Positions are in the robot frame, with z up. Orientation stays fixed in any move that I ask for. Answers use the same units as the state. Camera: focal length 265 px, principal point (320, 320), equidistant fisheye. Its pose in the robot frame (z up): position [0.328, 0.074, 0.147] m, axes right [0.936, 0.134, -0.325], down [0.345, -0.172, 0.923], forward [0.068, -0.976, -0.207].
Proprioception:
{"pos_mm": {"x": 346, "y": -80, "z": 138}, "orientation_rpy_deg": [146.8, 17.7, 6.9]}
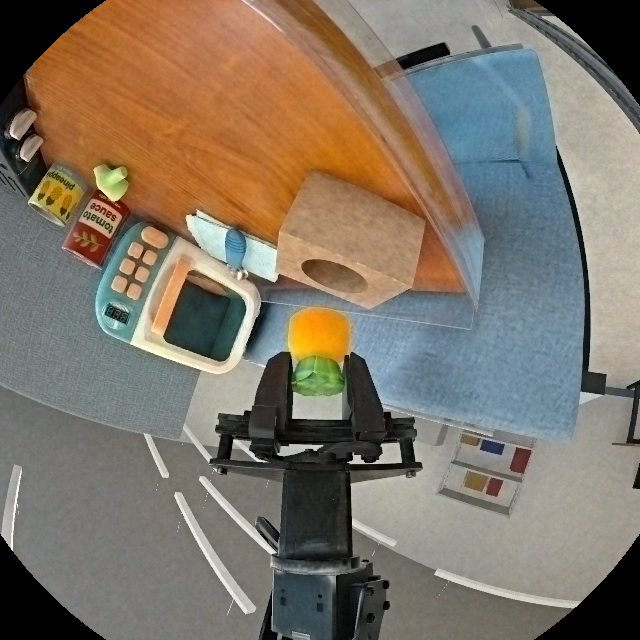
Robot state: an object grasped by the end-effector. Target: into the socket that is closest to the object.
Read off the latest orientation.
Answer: [146.8, 17.7, 6.9]
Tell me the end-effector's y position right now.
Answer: -80 mm
